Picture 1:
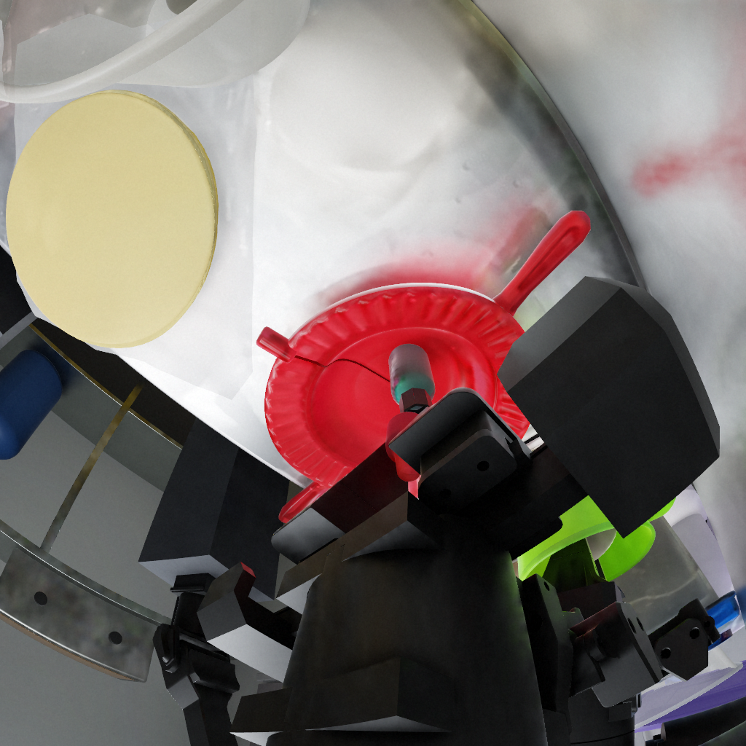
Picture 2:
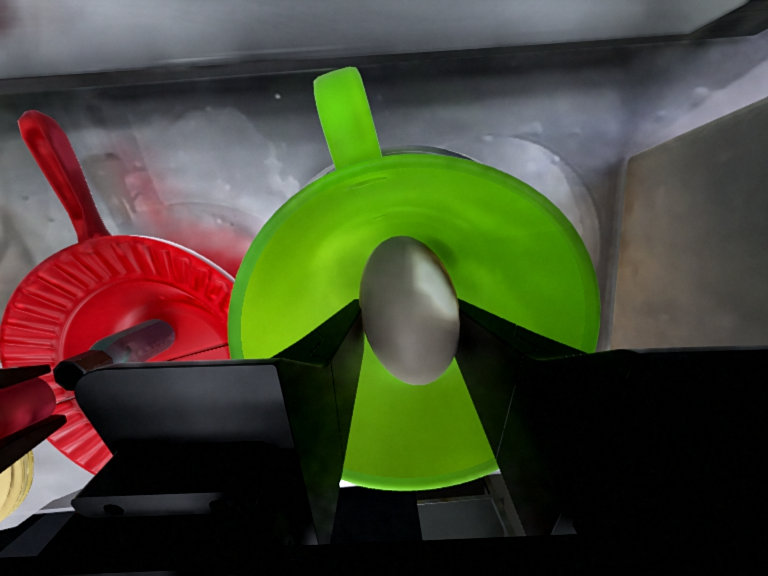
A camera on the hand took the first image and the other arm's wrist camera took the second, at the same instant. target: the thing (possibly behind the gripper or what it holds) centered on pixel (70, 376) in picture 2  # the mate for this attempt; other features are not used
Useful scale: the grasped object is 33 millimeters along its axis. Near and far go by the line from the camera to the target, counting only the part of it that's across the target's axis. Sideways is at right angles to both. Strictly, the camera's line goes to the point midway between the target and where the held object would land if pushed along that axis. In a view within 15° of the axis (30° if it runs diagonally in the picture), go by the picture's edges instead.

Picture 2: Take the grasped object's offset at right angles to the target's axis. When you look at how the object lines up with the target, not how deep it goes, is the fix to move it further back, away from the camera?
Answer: No
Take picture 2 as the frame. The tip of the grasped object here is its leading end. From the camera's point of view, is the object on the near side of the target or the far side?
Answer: The far side.
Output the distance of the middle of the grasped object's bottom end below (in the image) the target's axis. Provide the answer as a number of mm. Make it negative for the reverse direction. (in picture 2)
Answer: +2.4
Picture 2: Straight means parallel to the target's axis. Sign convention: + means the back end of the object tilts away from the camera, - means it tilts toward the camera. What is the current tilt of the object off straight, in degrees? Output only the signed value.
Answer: +10
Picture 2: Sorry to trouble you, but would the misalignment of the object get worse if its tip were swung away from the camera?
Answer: No
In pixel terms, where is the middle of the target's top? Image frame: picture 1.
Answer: x=418, y=416
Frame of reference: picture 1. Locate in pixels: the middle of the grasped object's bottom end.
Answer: x=409, y=429
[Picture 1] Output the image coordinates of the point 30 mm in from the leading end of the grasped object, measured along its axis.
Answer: x=410, y=468
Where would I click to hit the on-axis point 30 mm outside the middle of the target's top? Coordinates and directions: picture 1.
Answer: x=426, y=460
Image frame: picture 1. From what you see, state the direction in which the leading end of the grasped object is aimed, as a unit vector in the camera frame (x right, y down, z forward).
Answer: [0.06, -0.40, 0.91]
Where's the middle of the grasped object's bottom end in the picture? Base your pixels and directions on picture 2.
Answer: x=40, y=396
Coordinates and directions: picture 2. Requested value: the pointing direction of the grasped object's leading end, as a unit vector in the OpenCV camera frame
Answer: [0.18, -0.15, 0.97]
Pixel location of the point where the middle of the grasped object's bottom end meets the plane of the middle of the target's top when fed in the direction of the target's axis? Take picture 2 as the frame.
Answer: x=65, y=384
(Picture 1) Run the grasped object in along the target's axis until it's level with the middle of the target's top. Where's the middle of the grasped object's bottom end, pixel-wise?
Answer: x=406, y=416
